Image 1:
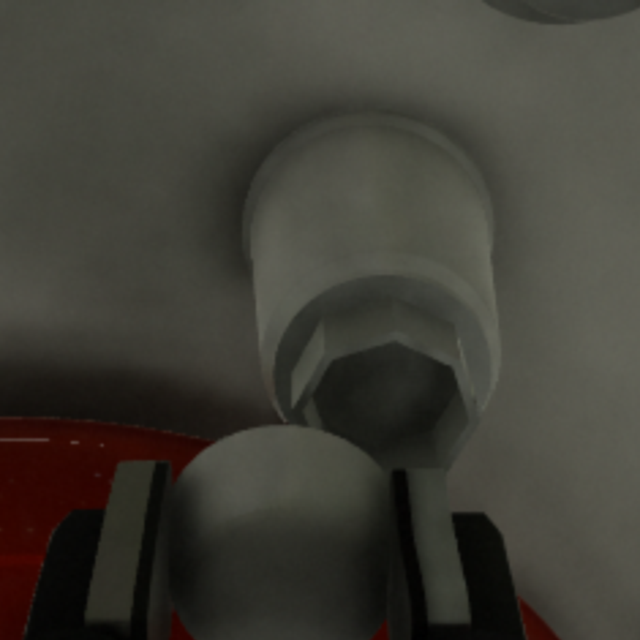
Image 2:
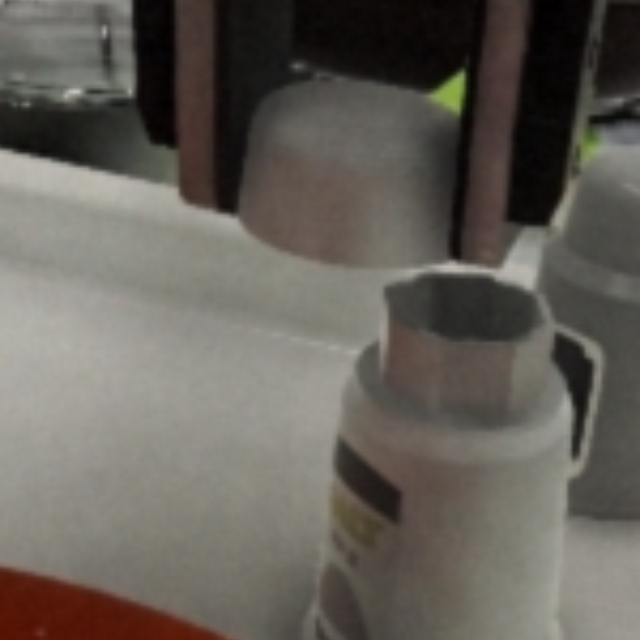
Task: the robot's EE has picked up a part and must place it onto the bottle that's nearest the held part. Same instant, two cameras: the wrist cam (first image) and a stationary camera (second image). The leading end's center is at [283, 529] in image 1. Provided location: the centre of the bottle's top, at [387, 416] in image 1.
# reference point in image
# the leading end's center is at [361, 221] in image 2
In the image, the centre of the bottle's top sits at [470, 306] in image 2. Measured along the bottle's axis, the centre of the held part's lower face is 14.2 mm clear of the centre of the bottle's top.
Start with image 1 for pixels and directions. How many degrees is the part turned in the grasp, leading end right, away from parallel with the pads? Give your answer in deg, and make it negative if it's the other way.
0.1
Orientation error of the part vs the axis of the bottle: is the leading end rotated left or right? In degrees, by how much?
Left, 0.2°
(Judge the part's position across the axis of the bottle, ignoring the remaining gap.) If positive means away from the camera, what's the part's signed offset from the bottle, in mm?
+8.8 mm
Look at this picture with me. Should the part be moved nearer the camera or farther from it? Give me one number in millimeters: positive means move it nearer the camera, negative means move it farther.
+8.8 mm
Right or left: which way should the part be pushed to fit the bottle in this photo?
It should be pushed to the right.
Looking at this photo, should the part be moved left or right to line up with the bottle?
It should be moved right.
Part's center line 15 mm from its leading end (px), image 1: [283, 594]
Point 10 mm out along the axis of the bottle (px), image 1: [390, 453]
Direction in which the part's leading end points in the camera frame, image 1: [-0.05, -0.54, 0.84]
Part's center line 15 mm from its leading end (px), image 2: [368, 114]
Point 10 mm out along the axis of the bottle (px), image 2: [476, 245]
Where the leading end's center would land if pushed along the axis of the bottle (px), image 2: [356, 314]
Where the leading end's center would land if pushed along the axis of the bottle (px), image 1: [284, 473]
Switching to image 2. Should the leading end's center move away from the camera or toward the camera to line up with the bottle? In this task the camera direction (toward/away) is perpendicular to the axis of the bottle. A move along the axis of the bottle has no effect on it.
Away
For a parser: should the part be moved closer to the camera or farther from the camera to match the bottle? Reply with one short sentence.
It should be moved farther from the camera.
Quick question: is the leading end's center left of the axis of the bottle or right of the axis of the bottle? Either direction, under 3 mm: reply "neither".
Left
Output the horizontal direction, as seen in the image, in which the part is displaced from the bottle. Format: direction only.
left
